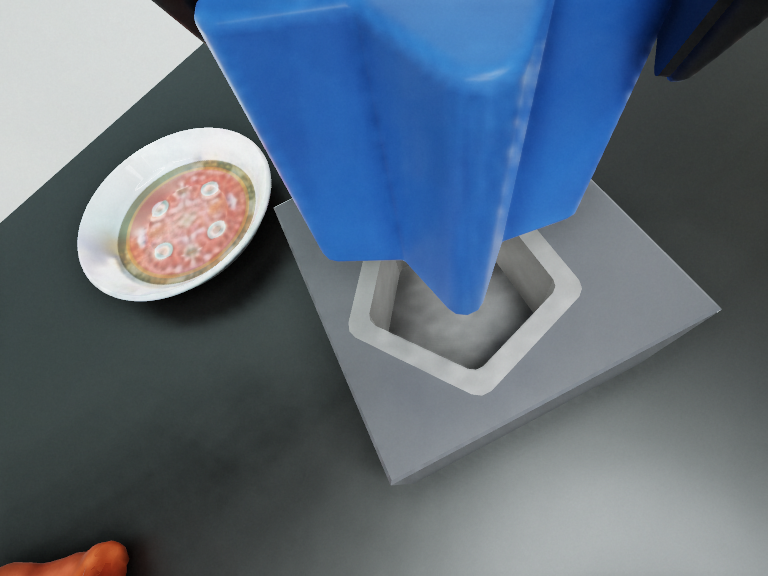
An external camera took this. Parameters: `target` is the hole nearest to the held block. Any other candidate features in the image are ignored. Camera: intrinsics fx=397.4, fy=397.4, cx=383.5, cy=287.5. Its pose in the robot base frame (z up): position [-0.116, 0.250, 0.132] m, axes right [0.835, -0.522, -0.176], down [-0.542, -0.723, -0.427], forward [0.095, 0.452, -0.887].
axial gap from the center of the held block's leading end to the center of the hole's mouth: 0.0300 m
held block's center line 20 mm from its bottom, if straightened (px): (431, 105)
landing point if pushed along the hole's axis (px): (446, 277)
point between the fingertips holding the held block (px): (440, 28)
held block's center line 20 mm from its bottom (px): (436, 104)
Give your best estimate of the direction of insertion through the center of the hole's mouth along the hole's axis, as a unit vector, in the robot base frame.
[0.00, 0.00, -1.00]
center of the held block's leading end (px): (439, 200)
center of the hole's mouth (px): (454, 277)
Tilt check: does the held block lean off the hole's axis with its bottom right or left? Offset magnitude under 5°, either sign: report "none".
none
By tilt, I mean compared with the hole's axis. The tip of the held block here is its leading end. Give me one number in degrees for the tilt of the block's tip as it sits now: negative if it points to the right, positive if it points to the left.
+2°
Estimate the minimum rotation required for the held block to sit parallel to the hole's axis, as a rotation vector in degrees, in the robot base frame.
[-1, -2, 0]
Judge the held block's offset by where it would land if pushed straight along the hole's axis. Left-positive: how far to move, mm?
-2.0 mm
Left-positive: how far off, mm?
2.0 mm
